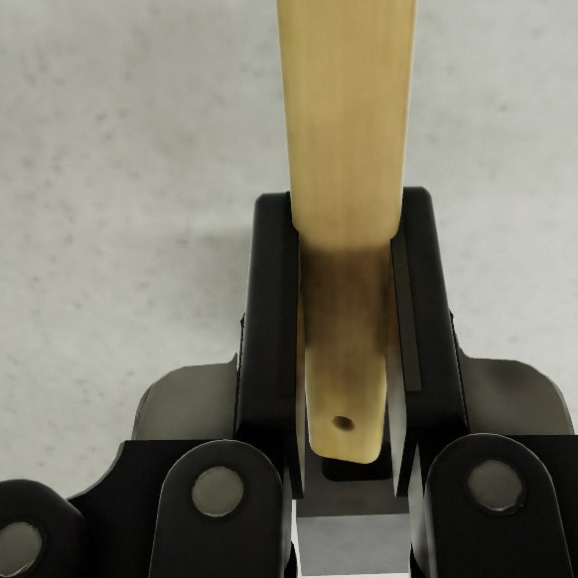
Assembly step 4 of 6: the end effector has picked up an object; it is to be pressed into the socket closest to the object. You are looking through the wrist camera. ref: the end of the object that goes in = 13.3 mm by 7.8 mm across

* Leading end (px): x=346, y=447
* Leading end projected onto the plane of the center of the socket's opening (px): x=345, y=461
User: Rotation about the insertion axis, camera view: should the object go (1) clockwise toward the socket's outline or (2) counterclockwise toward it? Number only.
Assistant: 2
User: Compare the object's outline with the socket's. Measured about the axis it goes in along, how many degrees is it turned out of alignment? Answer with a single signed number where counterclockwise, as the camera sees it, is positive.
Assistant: -14.1 degrees
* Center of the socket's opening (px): x=358, y=460
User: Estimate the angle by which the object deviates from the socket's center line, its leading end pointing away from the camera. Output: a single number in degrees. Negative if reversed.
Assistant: 0.4
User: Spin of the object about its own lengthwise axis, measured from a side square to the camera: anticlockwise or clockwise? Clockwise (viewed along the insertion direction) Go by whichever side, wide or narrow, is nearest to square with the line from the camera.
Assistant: Clockwise
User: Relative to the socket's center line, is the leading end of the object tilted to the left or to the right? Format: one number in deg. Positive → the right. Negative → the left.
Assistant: 0.0
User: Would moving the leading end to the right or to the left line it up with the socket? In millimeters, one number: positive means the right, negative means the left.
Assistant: 2
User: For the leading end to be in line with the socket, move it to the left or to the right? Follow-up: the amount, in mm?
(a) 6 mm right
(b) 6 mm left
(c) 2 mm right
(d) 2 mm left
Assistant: c
